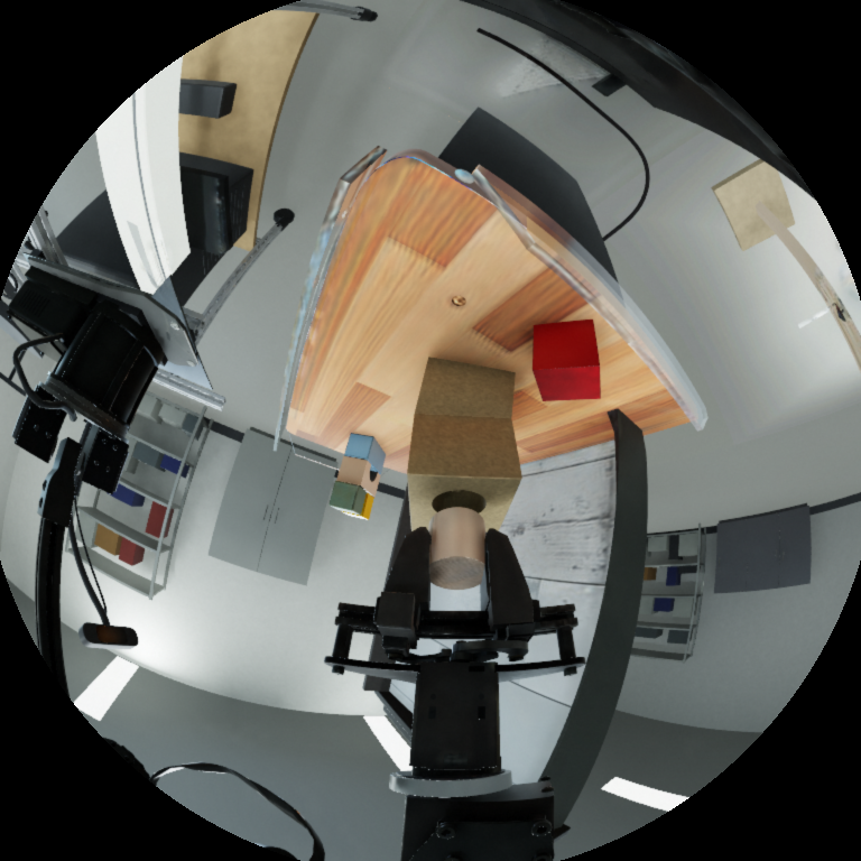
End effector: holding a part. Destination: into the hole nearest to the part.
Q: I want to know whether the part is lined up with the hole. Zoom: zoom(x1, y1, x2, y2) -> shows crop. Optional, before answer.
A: zoom(390, 470, 540, 620)
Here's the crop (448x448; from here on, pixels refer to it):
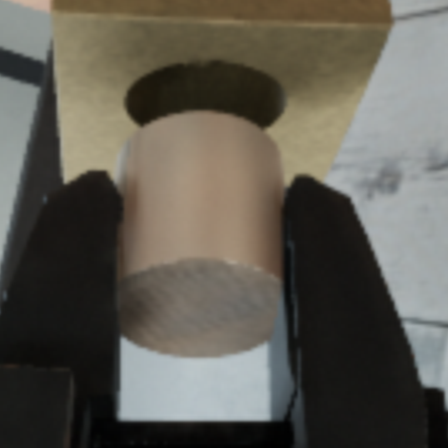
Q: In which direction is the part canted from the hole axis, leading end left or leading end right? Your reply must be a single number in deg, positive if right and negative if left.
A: -1
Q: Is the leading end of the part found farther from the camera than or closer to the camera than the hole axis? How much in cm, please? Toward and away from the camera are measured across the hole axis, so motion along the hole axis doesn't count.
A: Closer, 0.14 cm
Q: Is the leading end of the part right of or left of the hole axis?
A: Left
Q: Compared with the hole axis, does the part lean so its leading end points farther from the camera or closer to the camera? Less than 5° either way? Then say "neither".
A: Farther
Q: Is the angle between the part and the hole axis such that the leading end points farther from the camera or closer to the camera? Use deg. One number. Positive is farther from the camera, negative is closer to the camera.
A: 15
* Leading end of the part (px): (199, 168)
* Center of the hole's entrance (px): (205, 105)
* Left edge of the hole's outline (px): (124, 105)
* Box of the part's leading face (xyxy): [116, 109, 282, 218]
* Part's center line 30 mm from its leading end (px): (199, 313)
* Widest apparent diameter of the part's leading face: 166 px
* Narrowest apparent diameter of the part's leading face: 109 px
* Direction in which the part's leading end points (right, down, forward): [0.06, -0.51, 0.86]
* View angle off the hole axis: 60°
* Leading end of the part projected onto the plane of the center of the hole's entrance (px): (199, 101)
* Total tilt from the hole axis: 15°
